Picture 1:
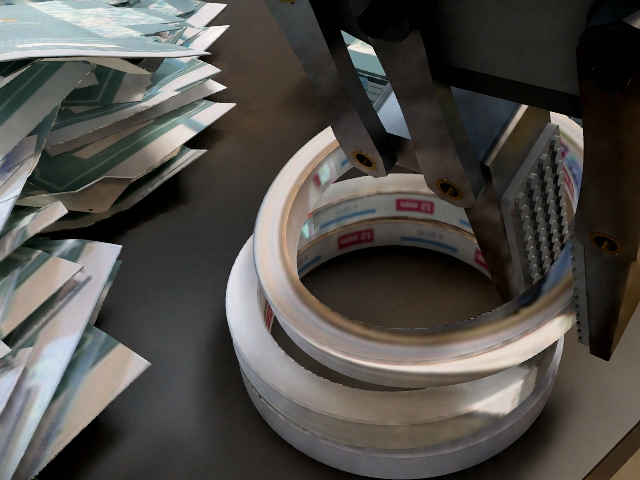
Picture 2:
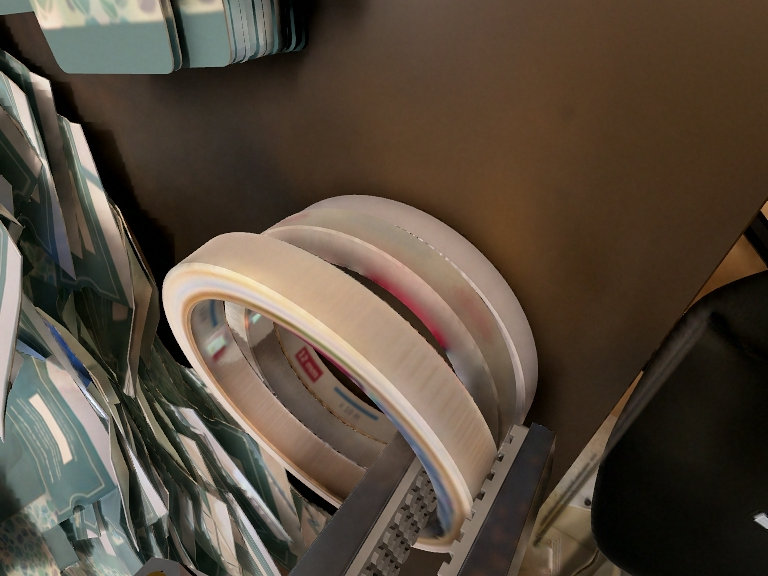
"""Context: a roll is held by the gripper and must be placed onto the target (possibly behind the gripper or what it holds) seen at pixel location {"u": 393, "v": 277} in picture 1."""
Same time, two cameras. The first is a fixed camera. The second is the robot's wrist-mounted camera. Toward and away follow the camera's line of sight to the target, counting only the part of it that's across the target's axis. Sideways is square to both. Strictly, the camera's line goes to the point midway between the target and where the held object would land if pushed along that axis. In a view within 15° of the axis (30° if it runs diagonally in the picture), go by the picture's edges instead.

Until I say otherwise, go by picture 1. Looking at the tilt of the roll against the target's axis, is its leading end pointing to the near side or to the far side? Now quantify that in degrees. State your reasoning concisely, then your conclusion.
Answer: Leading end at [430, 233]
10 mm back along its center line: [425, 209]
If it were straight, that would be at [431, 206]
The difference has a component of 2.8 px to the near side
At about 2.51 px/mm, that's 2.8 / 2.51 = 1.1 mm
Its back end leans asin(1.1 / 10) = 6° that way, so its leading end points to the far side
Answer: Far side, 6 deg

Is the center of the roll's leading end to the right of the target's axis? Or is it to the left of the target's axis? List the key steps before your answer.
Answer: Leading end at [430, 233], target at [393, 277]
Gap along the axis ≈ 12.1 mm
Pushed straight on, it lands at [428, 264]
Its miss has a component of 35.6 px right
Scale that way ≈ 3.56 px/mm
Offset = 35.6 / 3.56 = 10.0 mm
Answer: Right

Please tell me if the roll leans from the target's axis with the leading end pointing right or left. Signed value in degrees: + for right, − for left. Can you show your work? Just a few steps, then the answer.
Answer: Leading end at [430, 233]
10 mm back along its center line: [425, 209]
If it were straight, that would be at [431, 206]
The difference has a component of 6.2 px left
At about 3.83 px/mm, that's 6.2 / 3.83 = 1.6 mm
Its back end leans asin(1.6 / 10) = 9° that way, so its leading end points right
Answer: 9

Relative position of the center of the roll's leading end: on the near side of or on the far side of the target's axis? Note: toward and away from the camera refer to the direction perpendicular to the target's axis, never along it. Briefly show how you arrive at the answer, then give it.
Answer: Picture 1: leading end at [430, 233], target at [393, 277]
Picture 2: leading end at [333, 387], target at [344, 379]
Let g be the gap along the axis, d the offset away from picture 1's camera, and s the offset to the right in picture 1
s ≈ 10.0 mm
In picture 1 it looks 12.1 mm out along the axis: 0.68 g + 0.73 d - 0.03 s = 12.1
In picture 2 it looks 3.6 mm out along the axis: 0.83 g - 0.25 d - 0.51 s = 3.6
Solving: g = 12.2 mm, d = 5.6 mm
Answer: Far side
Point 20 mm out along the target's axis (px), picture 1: [393, 225]
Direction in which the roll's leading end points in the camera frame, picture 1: [0.24, 0.63, 0.74]
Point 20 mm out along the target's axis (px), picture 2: [301, 427]
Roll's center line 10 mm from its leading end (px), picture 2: [307, 417]
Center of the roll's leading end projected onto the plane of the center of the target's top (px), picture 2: [359, 359]
